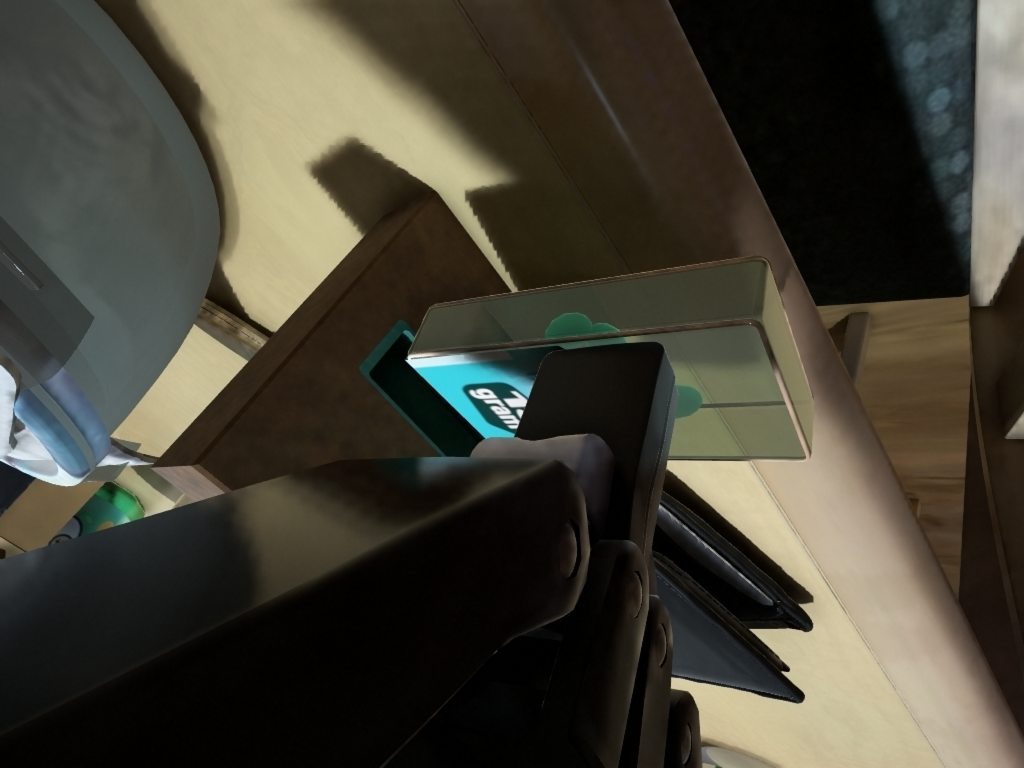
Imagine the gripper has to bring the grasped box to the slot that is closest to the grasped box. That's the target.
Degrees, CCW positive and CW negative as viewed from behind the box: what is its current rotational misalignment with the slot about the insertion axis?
11°
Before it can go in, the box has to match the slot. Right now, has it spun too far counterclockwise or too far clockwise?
counterclockwise
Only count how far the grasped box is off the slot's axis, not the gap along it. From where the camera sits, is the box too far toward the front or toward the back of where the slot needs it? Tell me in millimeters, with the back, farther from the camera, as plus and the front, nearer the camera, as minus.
+1 mm
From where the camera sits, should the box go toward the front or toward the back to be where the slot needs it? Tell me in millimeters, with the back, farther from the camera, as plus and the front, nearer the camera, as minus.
-1 mm
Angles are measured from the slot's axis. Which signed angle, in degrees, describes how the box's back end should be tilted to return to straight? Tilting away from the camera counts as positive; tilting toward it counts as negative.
-11°
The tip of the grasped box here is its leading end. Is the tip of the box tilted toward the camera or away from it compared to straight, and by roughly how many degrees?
Toward the camera, 11°
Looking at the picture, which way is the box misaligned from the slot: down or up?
Up
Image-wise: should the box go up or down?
Down
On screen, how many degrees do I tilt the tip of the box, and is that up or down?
3°, down
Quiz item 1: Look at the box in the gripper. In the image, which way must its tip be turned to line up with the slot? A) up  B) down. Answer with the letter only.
B
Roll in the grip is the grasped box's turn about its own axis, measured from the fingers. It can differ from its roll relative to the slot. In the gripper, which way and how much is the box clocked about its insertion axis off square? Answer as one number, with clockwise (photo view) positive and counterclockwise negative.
-10°
